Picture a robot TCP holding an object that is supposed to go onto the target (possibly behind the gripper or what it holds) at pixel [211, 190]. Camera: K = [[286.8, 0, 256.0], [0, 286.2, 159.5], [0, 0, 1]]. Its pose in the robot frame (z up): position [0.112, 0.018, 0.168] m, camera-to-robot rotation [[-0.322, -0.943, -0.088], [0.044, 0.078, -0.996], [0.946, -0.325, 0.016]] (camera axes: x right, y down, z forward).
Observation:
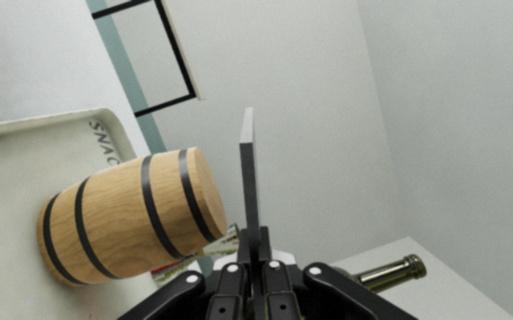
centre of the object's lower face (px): (251, 207)
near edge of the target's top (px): (202, 191)
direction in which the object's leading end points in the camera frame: [-1.00, 0.07, 0.01]
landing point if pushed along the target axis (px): (217, 219)
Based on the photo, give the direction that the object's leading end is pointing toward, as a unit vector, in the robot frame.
[0.25, -0.05, -0.97]
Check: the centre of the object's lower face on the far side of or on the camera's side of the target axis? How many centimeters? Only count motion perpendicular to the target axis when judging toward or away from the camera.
Hard to tell from this view: somewhere between 1.9 cm to the camera's side and 0.1 cm to the far side. A closer look or another angle would help.
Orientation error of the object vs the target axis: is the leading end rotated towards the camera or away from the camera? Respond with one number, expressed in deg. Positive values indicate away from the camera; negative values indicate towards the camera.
0
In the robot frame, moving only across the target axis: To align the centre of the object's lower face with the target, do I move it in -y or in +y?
-y
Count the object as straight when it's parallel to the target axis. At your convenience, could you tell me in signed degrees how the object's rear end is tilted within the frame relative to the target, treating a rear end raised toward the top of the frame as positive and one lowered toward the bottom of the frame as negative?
-15°
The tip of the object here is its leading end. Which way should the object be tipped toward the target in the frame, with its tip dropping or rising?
dropping
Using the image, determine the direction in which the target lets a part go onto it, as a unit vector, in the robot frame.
[0.00, 0.00, -1.00]
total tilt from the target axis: 15 degrees
